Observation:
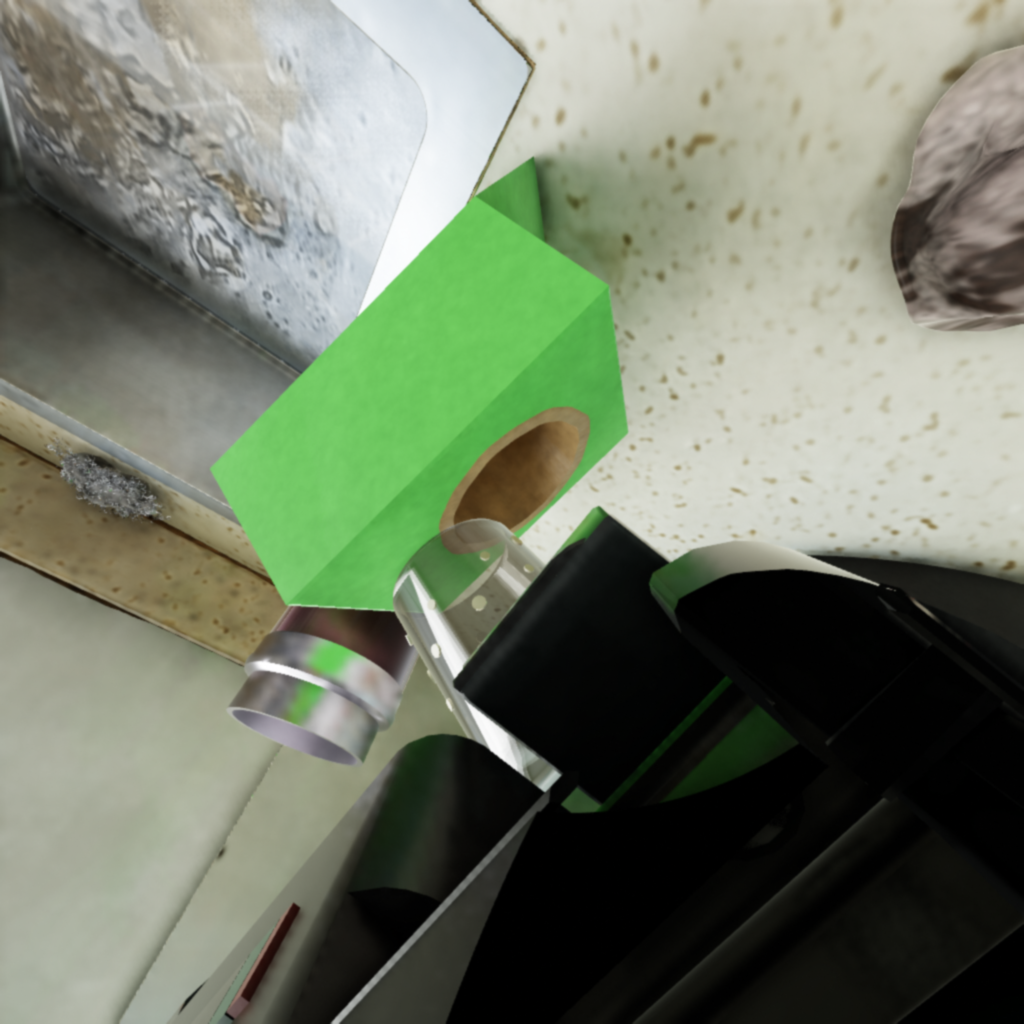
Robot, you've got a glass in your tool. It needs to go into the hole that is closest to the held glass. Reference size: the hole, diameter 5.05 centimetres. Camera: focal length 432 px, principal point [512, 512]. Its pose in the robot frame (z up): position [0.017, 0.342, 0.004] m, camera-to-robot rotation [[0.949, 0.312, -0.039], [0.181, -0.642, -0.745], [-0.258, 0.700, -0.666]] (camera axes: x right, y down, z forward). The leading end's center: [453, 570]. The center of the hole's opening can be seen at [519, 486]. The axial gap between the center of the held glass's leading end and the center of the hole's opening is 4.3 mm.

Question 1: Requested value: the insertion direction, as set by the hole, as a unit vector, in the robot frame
[-0.82, 0.03, -0.57]
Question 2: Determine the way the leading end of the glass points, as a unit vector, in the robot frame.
[-0.78, -0.12, -0.62]
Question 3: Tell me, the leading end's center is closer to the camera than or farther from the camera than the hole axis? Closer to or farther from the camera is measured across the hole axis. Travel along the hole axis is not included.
farther
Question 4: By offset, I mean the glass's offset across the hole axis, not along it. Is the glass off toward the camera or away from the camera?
away from the camera
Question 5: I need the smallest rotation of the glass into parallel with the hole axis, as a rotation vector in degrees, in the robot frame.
[5, 4, -7]
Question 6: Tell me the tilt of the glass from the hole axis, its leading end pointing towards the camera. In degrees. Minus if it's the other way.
-10
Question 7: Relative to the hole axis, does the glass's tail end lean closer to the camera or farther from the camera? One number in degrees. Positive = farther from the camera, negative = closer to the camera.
-10
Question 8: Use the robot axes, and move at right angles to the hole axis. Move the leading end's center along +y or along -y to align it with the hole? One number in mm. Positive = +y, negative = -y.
21.5
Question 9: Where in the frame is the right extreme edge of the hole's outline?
[579, 435]
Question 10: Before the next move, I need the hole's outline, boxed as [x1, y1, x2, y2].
[454, 421, 578, 543]
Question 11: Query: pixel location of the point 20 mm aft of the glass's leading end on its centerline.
[489, 615]
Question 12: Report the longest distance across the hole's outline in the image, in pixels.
161 px
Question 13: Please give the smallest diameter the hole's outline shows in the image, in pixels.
68 px
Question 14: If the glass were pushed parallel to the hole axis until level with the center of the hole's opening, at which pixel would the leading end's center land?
[445, 560]
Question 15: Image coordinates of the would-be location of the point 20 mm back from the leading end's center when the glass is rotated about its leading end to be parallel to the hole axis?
[491, 619]
